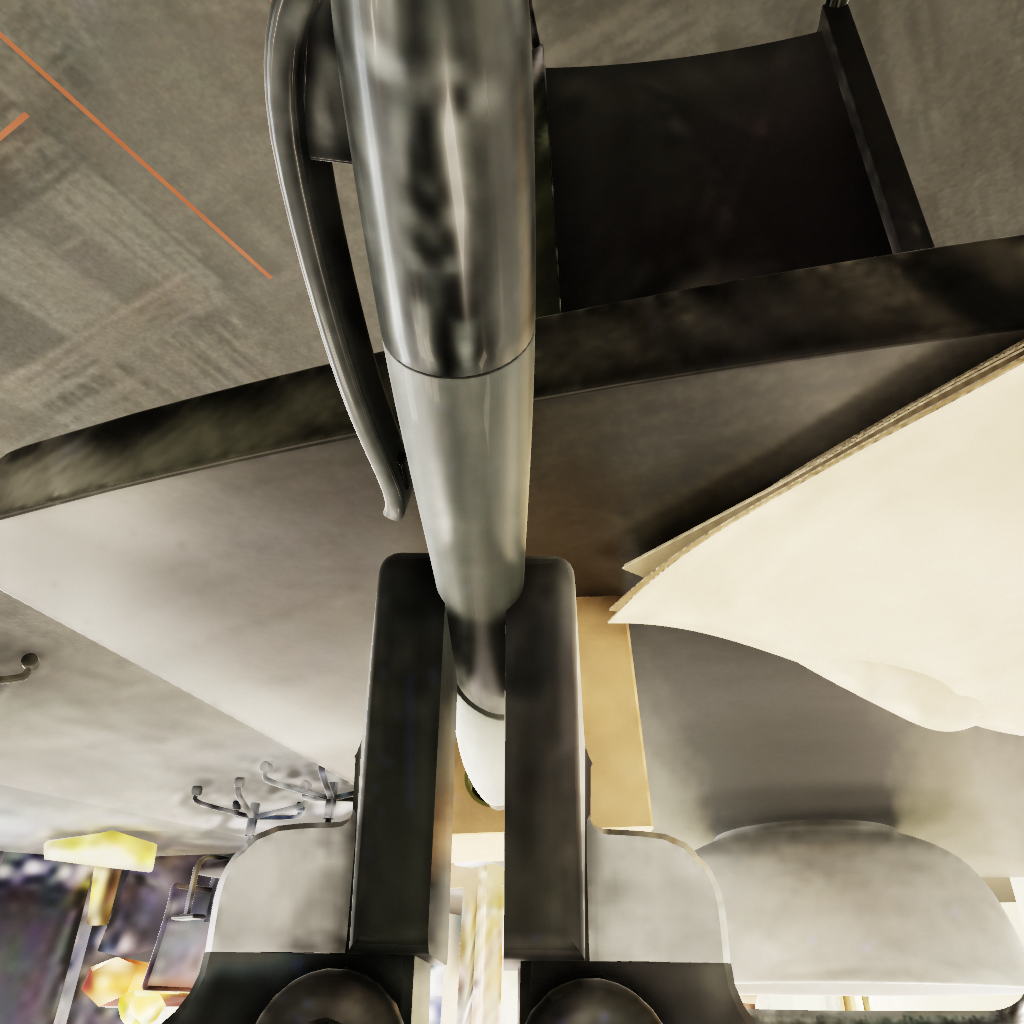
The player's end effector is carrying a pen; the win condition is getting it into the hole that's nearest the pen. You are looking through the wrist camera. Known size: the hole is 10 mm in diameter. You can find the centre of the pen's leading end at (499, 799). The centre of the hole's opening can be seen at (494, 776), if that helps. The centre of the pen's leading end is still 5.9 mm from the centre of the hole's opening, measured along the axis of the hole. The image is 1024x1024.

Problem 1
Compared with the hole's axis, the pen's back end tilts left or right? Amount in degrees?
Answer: 0 degrees
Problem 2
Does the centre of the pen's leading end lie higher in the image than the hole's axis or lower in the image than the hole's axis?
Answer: lower
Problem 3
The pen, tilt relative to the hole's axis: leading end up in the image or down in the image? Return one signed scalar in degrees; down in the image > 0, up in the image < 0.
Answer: 3
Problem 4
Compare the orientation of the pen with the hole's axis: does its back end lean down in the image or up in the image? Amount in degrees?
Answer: 3 degrees up
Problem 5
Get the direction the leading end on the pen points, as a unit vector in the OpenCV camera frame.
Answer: [0.01, 0.58, 0.82]
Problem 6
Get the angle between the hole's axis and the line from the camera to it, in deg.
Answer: 14
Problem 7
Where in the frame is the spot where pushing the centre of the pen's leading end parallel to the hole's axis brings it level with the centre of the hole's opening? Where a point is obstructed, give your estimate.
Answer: (499, 806)
